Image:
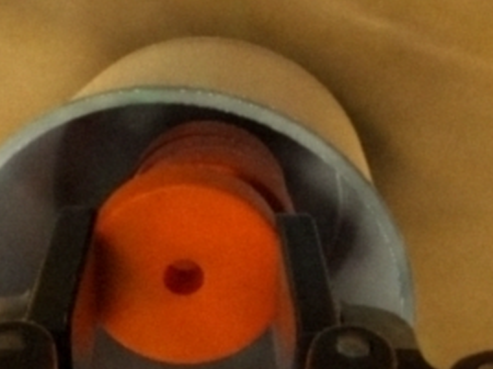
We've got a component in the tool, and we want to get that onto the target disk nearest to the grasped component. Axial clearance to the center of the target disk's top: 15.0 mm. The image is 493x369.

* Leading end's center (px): (186, 253)
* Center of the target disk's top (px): (206, 245)
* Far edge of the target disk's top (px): (186, 319)
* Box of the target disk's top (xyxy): [118, 163, 295, 321]
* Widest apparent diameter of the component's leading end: 194 px
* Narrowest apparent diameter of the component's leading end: 172 px
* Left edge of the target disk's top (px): (119, 223)
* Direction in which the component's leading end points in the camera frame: [-0.03, -0.37, 0.93]
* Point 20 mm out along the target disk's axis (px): (194, 295)
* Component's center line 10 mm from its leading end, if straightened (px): (179, 279)
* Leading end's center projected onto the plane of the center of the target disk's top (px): (196, 218)
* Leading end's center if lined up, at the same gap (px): (197, 281)
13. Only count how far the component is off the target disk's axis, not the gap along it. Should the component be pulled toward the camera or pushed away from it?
pushed
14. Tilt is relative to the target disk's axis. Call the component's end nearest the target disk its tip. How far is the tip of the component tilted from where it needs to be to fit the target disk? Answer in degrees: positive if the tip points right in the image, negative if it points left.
-6.4°
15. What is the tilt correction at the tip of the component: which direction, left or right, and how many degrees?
Right, 6.4°
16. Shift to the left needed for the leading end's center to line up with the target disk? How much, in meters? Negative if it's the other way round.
-0.003
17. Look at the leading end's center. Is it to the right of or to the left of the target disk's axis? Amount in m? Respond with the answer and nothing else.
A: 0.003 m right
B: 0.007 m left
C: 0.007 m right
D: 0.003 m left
D
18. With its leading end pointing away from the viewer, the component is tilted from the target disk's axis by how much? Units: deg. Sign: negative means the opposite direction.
2.1
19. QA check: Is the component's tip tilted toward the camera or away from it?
The tip is tilted 2.1° away from the camera.
